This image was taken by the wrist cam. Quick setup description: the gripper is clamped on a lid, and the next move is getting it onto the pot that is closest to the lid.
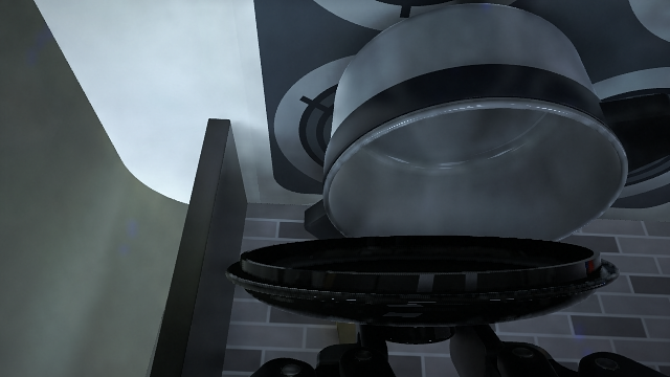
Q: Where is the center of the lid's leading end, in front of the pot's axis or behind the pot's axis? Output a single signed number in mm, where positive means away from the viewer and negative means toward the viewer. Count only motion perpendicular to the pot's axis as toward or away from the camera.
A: -30.9
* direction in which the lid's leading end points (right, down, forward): [-0.03, -1.00, 0.02]
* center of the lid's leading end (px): (410, 248)
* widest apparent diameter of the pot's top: 307 px
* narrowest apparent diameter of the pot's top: 155 px
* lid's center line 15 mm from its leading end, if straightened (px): (412, 290)
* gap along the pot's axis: 33.7 mm
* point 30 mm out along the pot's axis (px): (475, 269)
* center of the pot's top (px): (466, 203)
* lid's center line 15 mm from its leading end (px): (411, 292)
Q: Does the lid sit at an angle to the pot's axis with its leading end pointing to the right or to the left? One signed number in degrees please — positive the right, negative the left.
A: +4
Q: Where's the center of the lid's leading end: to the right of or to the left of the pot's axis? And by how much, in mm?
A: left, 22.5 mm
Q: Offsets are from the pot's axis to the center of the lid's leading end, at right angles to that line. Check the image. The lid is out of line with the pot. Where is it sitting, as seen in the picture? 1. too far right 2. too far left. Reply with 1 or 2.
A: 2
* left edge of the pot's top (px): (326, 217)
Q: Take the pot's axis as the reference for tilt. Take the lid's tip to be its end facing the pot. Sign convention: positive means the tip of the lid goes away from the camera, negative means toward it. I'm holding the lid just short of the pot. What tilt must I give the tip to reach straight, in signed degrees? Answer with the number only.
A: 32
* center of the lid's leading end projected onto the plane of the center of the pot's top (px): (405, 168)
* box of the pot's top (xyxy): [323, 104, 629, 263]
